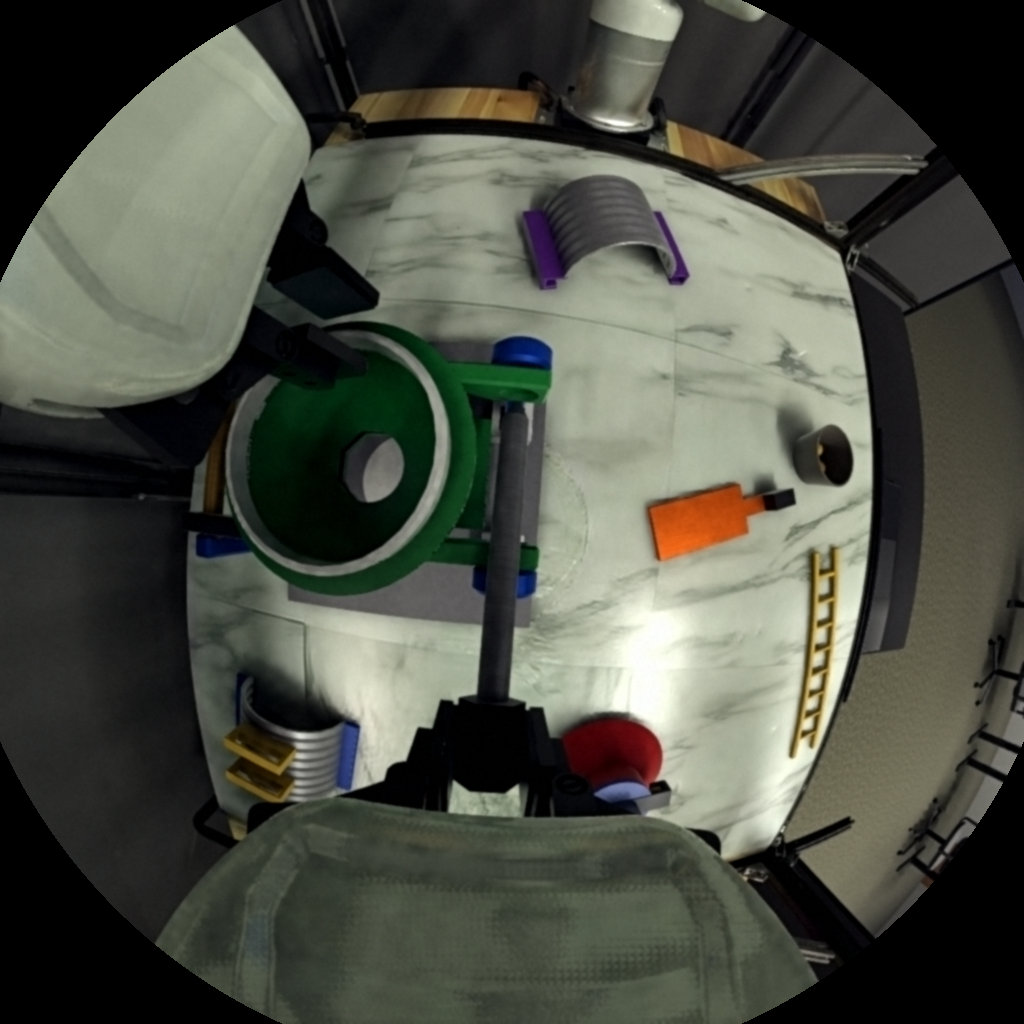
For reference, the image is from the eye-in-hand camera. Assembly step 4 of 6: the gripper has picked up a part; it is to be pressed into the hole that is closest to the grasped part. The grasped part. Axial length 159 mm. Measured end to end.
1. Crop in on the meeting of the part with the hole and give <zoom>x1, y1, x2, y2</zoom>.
<zoom>470, 380, 600, 510</zoom>
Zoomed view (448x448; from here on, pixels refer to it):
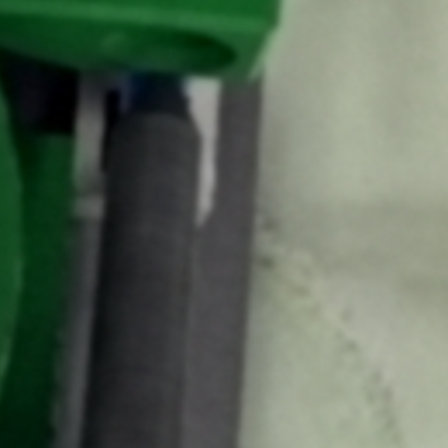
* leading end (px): [161, 79]
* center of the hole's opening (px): [169, 50]
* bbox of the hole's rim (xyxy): [108, 29, 231, 69]
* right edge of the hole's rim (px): [232, 55]
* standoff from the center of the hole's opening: 3.5 mm
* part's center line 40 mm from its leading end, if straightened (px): [137, 380]
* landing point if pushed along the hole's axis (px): [163, 54]
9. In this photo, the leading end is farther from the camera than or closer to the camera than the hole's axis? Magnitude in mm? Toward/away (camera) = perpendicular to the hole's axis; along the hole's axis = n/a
farther, 1.9 mm
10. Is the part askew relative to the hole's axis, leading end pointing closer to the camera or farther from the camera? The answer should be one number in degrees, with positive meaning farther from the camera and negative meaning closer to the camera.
17
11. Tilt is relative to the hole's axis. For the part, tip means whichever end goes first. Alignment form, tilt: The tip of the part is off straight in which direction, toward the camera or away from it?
The tip is off straight by 17° away from the camera.
